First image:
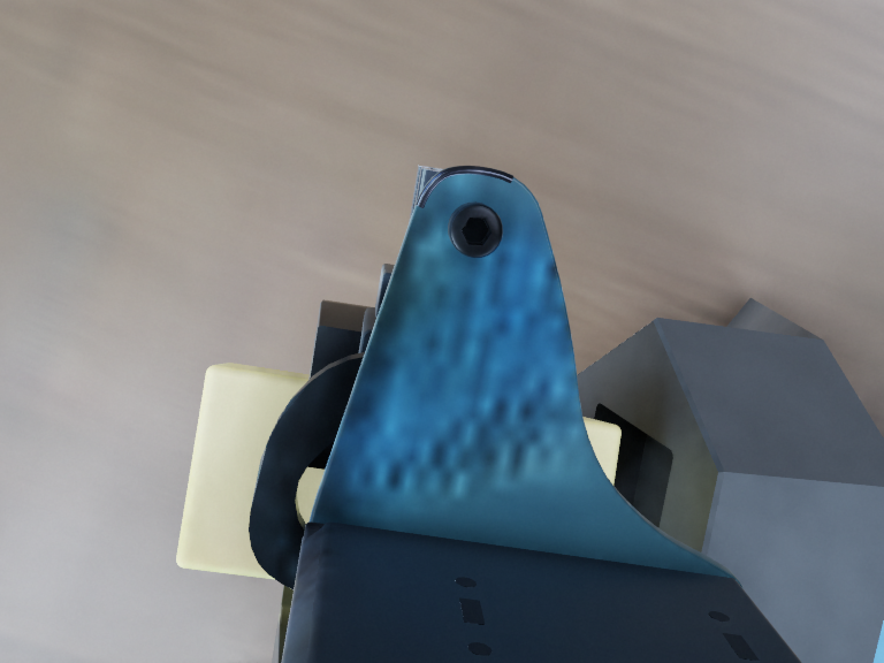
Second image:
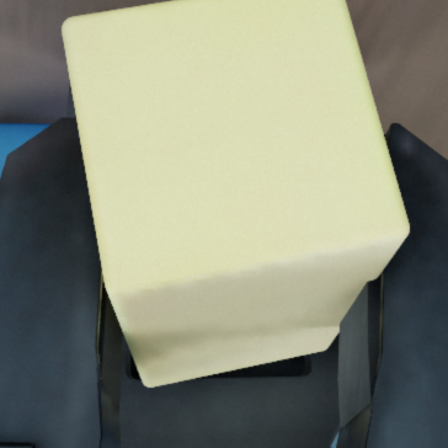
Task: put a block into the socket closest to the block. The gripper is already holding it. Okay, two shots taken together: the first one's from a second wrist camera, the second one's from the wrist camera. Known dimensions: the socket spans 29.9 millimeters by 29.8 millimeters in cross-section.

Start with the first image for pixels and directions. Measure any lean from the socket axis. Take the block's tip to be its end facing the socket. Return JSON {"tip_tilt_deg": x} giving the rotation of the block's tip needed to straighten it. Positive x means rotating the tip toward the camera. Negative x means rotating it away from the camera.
{"tip_tilt_deg": -8}
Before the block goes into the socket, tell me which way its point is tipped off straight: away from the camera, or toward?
Toward
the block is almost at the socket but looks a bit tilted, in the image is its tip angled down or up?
its tip is angled down.
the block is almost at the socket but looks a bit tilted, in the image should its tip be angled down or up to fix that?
its tip should be angled up.
